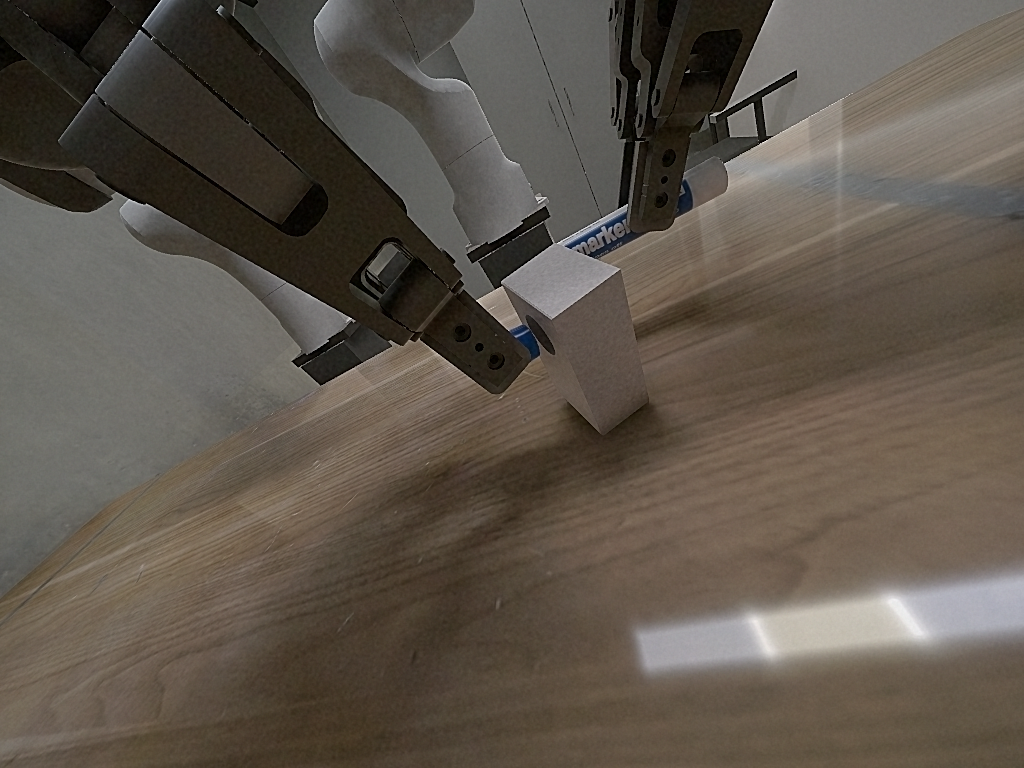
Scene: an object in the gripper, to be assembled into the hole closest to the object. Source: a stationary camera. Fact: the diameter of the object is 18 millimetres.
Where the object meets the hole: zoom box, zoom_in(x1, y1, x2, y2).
zoom_in(470, 290, 570, 390)
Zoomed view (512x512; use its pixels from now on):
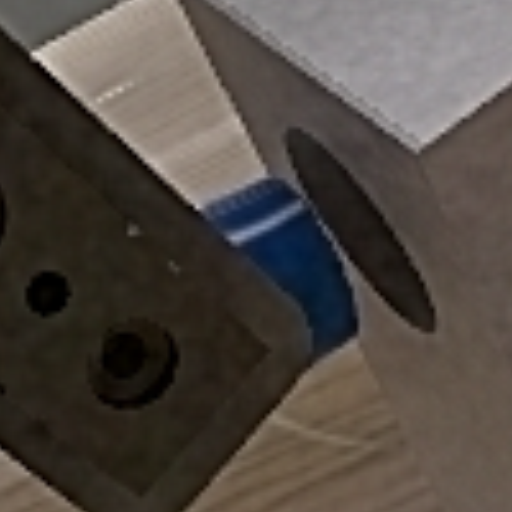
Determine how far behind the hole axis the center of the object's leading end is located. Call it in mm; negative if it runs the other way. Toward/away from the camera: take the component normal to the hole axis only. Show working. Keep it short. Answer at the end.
Leading end at [312, 256], hole at [359, 231]
Gap along the axis ≈ 3.2 mm
Pushed straight in, it lands at [344, 234]
Its miss has a component of 13.6 px away from the viewer
Scale that way ≈ 2.53 px/mm
Offset = 13.6 / 2.53 = 5.4 mm
Final answer: 5.4
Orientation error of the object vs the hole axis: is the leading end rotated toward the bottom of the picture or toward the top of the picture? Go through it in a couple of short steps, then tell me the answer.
Leading end at [312, 256]
10 mm back along its center line: [208, 313]
If it were straight, that would be at [216, 327]
The difference has a component of 15.6 px toward the top of the picture
At about 12.18 px/mm, that's 15.6 / 12.18 = 1.3 mm
Its back end leans asin(1.3 / 10) = 7° that way, so its leading end points toward the bottom of the picture
Final answer: Down
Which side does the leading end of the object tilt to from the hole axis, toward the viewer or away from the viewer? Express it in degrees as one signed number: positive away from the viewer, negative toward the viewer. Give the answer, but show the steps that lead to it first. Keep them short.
If it were straight, the object would be seen about 80° from end-on
It's seen about 75° from end-on
Its back end leans 80 - 75 = 5° toward the viewer, so its leading end points away from the viewer
Final answer: 5
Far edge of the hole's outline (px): [339, 246]
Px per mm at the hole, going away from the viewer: 2.6
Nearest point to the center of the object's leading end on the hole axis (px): [326, 255]
